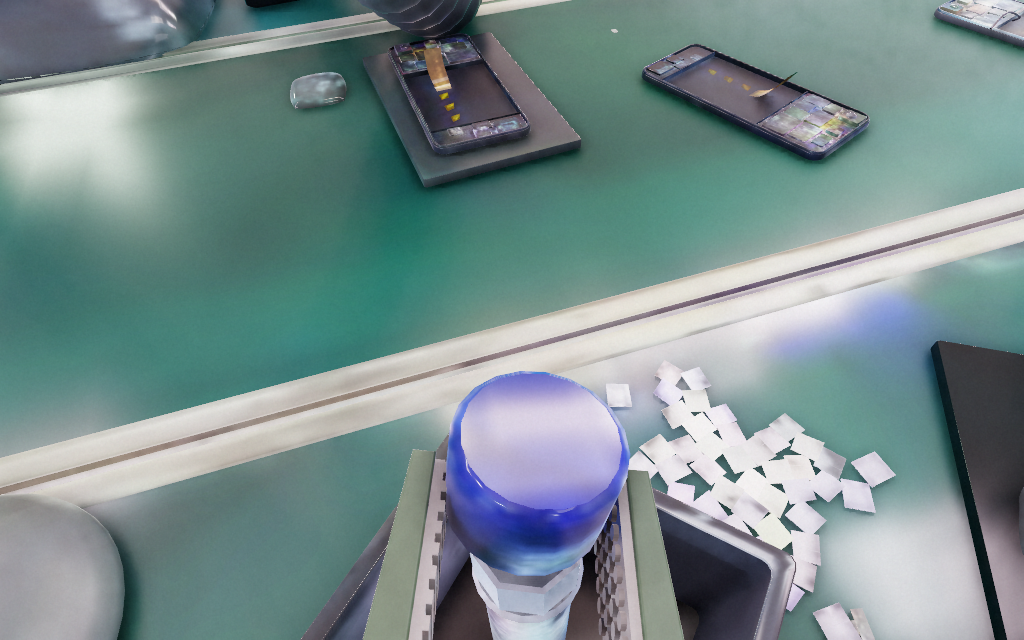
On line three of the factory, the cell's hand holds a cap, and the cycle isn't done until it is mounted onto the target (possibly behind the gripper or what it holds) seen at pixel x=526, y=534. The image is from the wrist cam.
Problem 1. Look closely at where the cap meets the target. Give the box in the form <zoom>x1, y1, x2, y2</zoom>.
<zoom>310, 330, 620, 640</zoom>
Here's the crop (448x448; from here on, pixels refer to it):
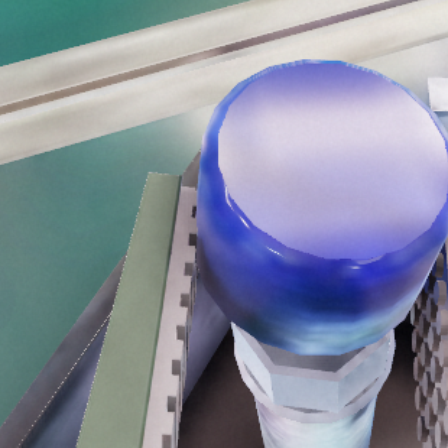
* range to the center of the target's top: 15.8 cm
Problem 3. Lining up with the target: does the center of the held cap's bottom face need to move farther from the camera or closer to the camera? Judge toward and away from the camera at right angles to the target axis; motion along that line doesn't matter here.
farther
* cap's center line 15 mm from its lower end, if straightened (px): (309, 190)
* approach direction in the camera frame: [0.03, 0.65, 0.76]
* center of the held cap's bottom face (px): (310, 238)
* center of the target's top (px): (313, 295)
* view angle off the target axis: 21 deg
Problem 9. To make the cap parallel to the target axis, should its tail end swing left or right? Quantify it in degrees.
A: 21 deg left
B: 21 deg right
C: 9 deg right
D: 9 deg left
D
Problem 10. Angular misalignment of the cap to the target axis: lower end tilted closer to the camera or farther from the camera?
closer
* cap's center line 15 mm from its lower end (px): (326, 181)
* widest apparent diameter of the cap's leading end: 235 px
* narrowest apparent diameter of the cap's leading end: 207 px
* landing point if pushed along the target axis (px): (312, 306)
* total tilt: 11 deg
